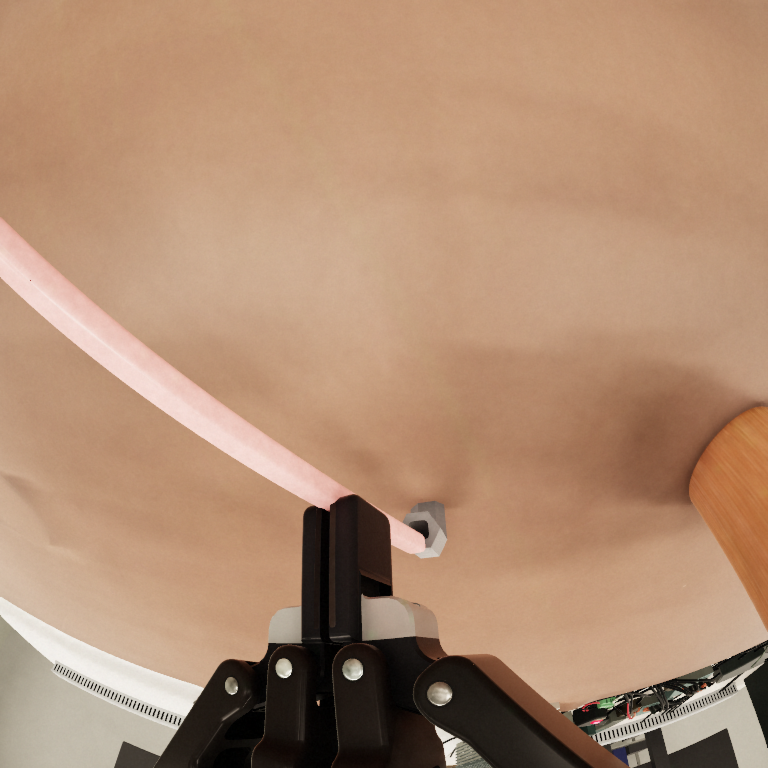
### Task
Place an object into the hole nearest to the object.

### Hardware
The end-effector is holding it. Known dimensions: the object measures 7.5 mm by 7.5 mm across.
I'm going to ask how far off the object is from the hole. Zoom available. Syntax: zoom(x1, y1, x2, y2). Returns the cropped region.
zoom(380, 500, 480, 600)
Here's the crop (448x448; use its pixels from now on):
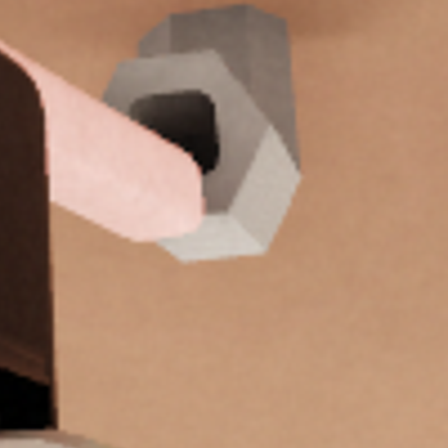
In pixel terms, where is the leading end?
(171, 202)
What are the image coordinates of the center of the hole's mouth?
(172, 135)
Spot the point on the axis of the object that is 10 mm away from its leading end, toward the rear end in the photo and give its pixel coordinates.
(125, 178)
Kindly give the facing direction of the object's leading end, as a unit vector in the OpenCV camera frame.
[0.45, 0.54, 0.71]
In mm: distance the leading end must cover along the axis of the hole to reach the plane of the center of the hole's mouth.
Unclear from nearly end-on: probably 0 to 11 mm. A side view would settle it.
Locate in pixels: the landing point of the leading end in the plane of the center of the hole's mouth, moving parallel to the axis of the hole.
(173, 204)
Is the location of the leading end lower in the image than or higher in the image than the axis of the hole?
lower
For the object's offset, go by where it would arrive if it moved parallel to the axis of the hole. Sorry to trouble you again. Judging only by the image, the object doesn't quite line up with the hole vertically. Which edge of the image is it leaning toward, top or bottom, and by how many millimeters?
Bottom, 6.3 mm
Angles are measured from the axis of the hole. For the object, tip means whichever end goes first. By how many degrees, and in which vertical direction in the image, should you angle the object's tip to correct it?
5° up
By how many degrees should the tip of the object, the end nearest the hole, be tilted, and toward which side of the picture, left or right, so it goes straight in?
13° to the left
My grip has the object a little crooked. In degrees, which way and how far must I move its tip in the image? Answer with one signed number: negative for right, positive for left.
13°
